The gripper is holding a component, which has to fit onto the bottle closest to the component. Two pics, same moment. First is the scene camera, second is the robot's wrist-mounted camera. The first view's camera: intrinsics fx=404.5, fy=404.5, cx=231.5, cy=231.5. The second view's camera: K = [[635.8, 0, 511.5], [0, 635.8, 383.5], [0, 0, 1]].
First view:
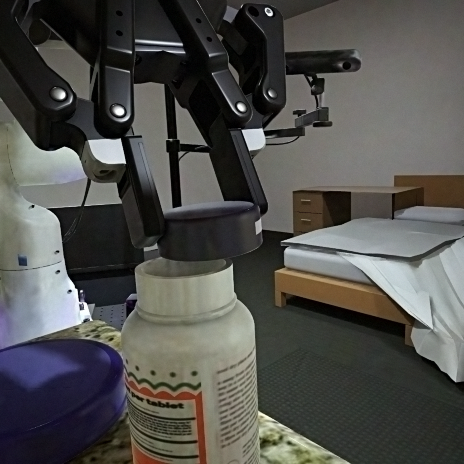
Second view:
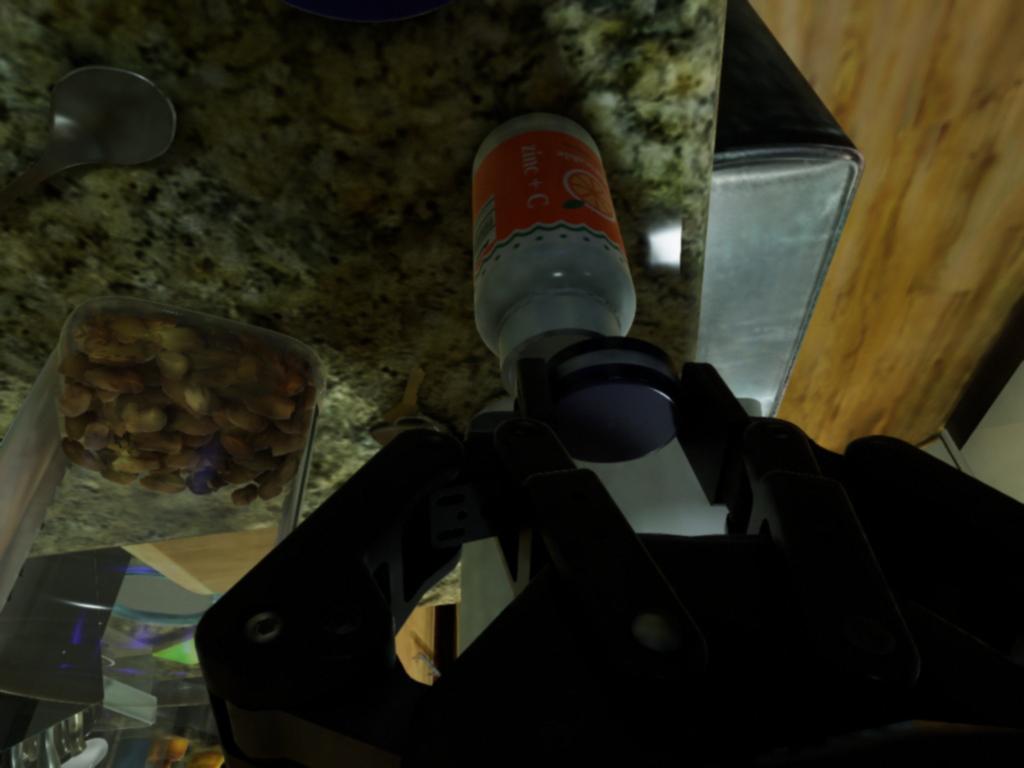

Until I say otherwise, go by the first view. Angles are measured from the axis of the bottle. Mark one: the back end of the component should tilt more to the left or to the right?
right

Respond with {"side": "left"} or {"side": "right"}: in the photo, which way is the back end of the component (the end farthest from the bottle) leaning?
{"side": "left"}

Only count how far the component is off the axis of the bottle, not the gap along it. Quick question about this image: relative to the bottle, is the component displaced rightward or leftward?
It's displaced rightward.

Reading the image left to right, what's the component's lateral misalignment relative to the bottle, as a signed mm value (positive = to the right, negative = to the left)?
+10.4 mm

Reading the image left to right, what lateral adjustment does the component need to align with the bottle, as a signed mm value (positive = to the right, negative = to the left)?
-10.4 mm

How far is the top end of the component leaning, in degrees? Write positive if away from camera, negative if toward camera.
-2°

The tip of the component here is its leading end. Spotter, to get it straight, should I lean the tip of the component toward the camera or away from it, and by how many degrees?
Toward the camera, 2°

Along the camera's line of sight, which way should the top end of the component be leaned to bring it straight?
Away from the camera

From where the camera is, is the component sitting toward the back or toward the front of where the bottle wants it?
back

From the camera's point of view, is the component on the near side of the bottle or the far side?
The far side.
